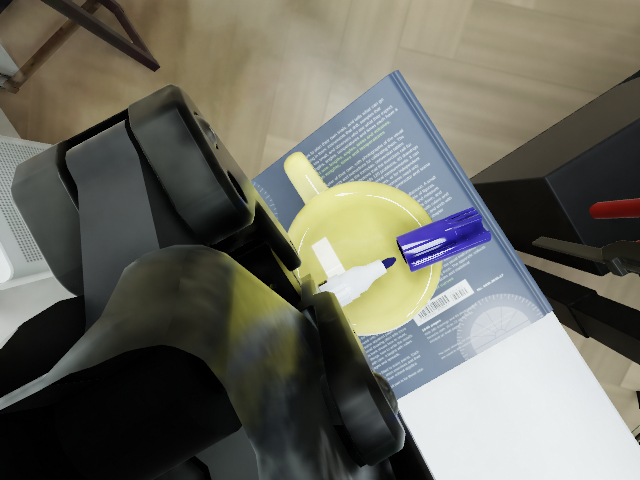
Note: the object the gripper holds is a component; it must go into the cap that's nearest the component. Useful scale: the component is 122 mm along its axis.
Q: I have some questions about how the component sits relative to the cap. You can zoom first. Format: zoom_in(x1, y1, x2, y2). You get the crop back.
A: zoom_in(340, 210, 440, 310)
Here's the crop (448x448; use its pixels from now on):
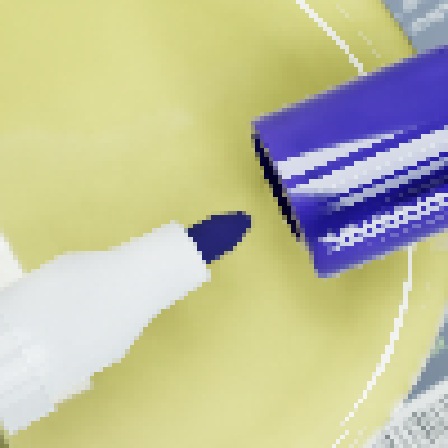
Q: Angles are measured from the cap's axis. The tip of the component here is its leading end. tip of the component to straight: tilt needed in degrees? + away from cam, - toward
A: -9.3°
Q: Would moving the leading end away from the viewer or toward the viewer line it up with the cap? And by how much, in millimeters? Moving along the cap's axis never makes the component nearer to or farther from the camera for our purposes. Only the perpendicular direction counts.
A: Unclear from this view: probably between 4.0 mm toward and 19.0 mm away. A closer look or another angle would help.
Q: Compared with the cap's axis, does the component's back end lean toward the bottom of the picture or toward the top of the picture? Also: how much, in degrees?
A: down, 7.6°
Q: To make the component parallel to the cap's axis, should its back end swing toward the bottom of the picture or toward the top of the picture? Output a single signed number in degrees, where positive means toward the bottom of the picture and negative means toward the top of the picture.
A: -7.6
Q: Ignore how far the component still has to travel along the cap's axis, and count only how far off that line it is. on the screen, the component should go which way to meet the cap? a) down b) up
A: b
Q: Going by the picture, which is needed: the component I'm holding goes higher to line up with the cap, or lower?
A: higher
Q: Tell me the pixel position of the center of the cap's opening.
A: [275, 186]
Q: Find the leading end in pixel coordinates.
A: [251, 216]
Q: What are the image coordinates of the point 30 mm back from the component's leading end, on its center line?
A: [7, 353]
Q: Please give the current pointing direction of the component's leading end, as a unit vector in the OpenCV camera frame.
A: [0.87, -0.49, 0.02]
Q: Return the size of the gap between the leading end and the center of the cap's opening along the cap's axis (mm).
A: 4.0 mm
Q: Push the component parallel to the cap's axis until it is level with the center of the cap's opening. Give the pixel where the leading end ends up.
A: [287, 202]
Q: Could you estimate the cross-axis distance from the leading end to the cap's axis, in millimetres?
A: 5.1 mm
